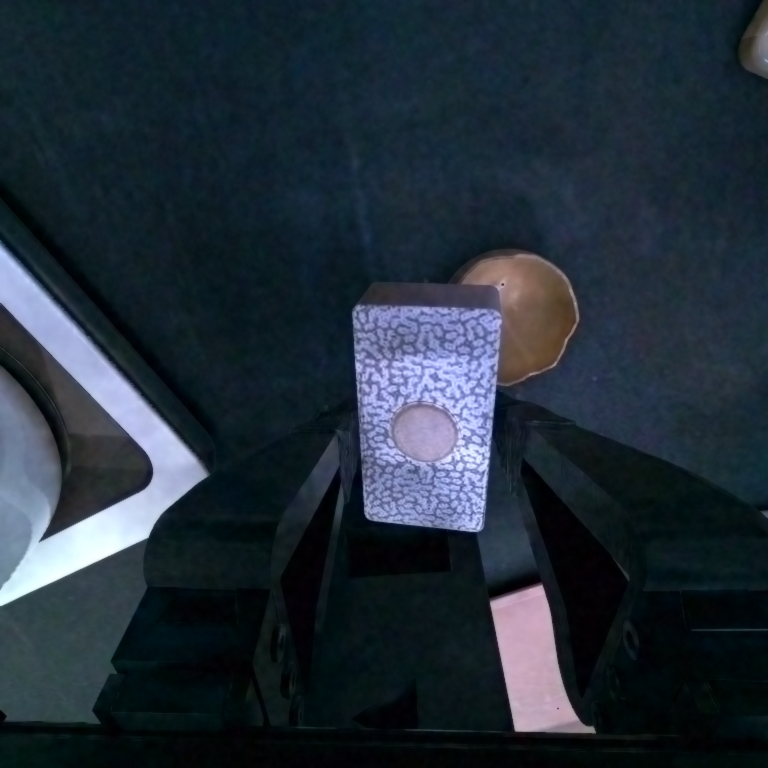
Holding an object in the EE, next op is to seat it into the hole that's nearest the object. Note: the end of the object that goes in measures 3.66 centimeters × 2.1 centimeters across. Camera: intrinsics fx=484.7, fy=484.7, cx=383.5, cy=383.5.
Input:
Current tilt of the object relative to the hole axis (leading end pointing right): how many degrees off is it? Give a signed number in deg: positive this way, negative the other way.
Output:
-5

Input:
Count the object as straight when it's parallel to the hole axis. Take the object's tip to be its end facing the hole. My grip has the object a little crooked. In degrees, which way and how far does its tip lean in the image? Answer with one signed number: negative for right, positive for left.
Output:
5°

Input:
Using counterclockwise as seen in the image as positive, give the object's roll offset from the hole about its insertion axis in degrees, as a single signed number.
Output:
-9

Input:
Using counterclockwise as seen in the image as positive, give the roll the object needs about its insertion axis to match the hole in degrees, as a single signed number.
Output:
9

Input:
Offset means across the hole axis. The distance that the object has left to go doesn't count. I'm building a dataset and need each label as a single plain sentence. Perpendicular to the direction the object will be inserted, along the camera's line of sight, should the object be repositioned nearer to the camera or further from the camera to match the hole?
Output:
It should be repositioned further from the camera.

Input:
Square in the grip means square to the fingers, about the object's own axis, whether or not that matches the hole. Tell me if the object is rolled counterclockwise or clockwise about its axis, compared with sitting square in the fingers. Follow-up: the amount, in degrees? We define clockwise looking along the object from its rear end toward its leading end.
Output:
clockwise, 8°

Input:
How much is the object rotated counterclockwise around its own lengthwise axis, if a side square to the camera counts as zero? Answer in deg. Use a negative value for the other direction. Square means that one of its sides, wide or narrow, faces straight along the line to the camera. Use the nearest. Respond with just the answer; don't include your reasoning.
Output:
-5
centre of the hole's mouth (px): [395, 548]
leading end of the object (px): [426, 504]
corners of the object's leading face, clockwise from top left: [377, 478], [482, 488], [482, 534], [365, 521]
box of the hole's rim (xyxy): [338, 521, 453, 578]
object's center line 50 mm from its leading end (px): [429, 365]
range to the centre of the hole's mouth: 17.8 cm
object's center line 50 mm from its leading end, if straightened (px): [411, 367]
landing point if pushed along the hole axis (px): [430, 548]
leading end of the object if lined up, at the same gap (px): [388, 505]
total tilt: 5°
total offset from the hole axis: 0.0122 m
